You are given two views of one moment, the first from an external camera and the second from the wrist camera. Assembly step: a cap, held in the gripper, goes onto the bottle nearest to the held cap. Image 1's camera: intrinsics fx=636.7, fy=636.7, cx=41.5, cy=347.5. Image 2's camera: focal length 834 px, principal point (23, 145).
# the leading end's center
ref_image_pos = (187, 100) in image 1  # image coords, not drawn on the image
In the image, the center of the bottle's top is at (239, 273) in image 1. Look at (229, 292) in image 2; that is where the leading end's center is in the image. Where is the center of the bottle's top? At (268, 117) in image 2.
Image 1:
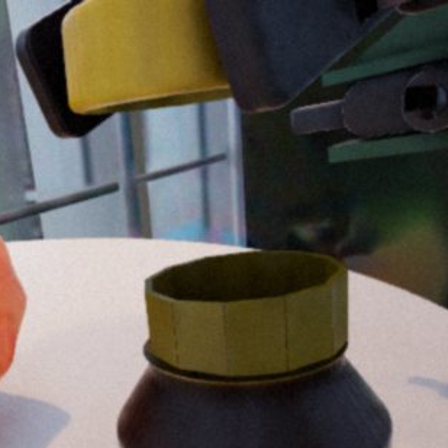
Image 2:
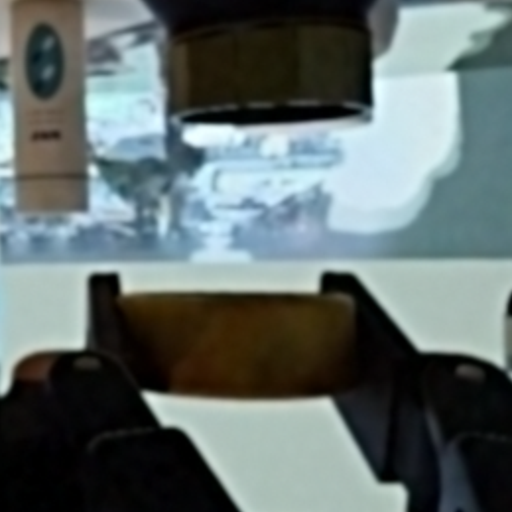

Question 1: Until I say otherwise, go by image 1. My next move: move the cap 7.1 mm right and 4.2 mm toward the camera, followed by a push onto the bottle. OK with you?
Not yet. Tilt the cap's rear end 4° toward the camera, pivoting on its leading end. Then make that move, and push it straight on.

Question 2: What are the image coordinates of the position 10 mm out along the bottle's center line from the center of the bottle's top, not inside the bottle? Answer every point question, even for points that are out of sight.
(236, 220)

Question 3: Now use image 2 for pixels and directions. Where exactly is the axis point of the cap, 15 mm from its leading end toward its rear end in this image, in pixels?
(232, 377)

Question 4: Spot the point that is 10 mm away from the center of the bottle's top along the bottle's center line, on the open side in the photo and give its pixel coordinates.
(271, 172)

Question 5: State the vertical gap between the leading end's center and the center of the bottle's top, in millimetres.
31.4 mm

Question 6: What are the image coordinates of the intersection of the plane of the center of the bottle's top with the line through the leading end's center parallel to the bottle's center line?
(222, 119)

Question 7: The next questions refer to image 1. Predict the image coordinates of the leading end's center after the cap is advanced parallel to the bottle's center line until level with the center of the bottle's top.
(200, 271)
